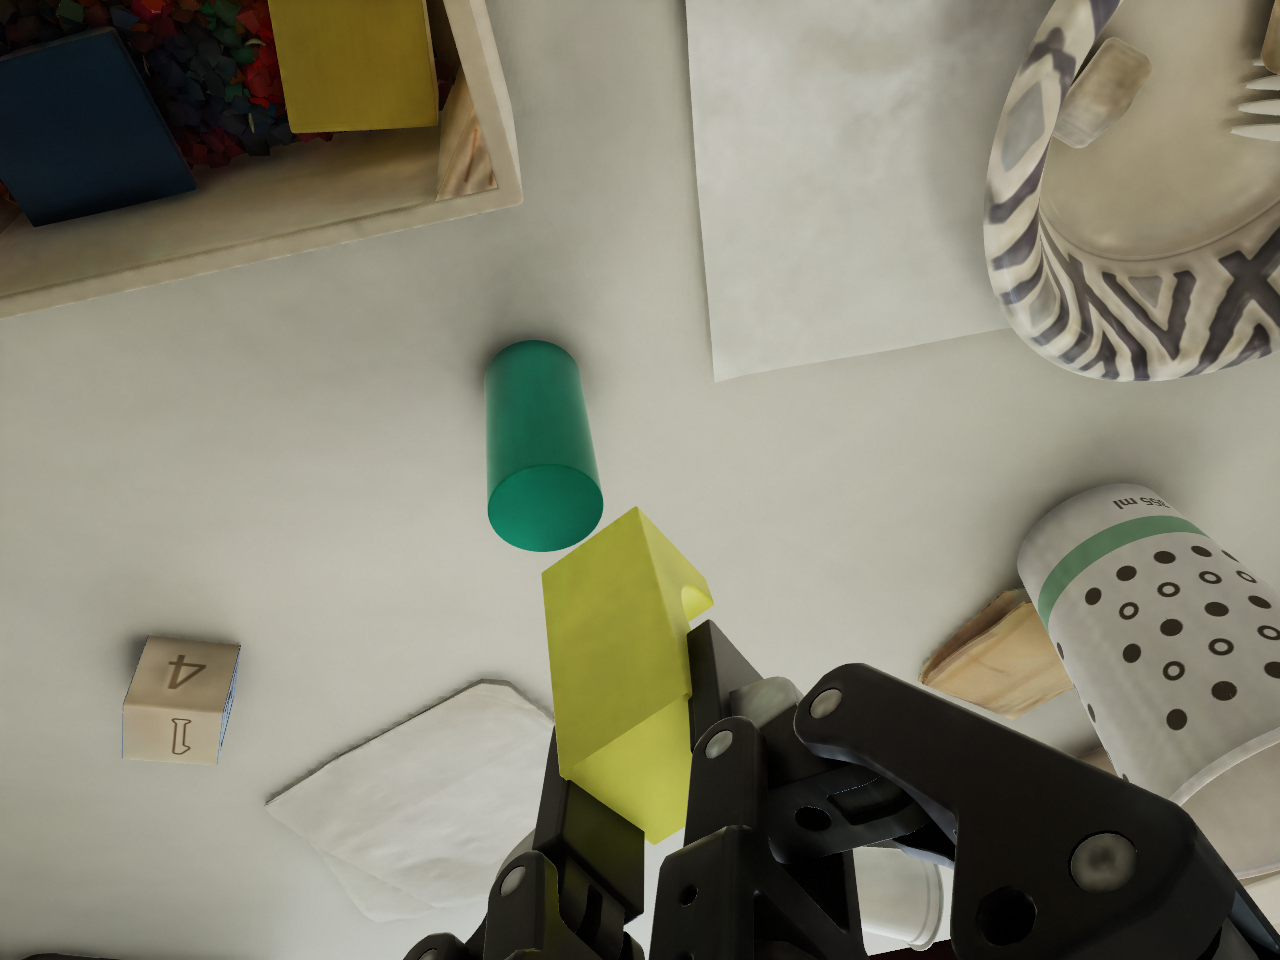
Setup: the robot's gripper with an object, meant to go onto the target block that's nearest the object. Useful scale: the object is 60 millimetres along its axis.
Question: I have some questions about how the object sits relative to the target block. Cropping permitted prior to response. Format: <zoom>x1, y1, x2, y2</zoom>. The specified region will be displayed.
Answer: <zoom>370, 330, 900, 860</zoom>
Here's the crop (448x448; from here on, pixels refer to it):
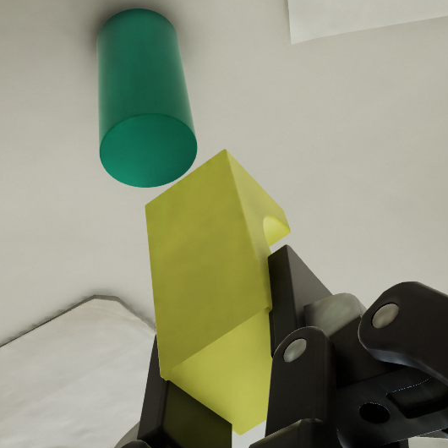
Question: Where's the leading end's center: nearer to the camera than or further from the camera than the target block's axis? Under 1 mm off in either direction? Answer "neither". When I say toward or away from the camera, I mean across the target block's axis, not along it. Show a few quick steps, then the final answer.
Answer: Leading end at (215, 208), target block at (149, 152)
Gap along the axis ≈ 16.4 mm
Pushed straight on, it lands at (208, 170)
Its miss has a component of 26.4 px further from the camera
Scale that way ≈ 2.54 px/mm
Offset = 26.4 / 2.54 = 10.4 mm
Answer: further
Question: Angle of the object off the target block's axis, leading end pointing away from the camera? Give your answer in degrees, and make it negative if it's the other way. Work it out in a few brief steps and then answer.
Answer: If it were straight, the object would be seen about 45° from end-on
It's seen about 38° from end-on
Its tail end leans 45 - 38 = 7° nearer to the camera, so its leading end points further from the camera
Answer: 7
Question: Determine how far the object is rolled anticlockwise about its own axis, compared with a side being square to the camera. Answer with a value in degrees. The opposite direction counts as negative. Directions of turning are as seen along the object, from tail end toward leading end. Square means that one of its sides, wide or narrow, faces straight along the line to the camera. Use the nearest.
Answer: 27
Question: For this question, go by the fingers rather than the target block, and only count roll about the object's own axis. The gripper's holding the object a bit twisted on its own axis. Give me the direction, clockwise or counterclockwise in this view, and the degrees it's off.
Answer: Clockwise, 2°
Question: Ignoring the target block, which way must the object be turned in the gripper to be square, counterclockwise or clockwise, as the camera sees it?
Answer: It must be turned counterclockwise in the gripper.
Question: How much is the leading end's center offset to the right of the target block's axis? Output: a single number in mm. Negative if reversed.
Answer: 16.5
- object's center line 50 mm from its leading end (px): (244, 339)
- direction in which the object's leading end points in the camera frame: [-0.15, -0.51, 0.85]
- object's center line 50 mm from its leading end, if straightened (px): (243, 357)
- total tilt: 7 deg
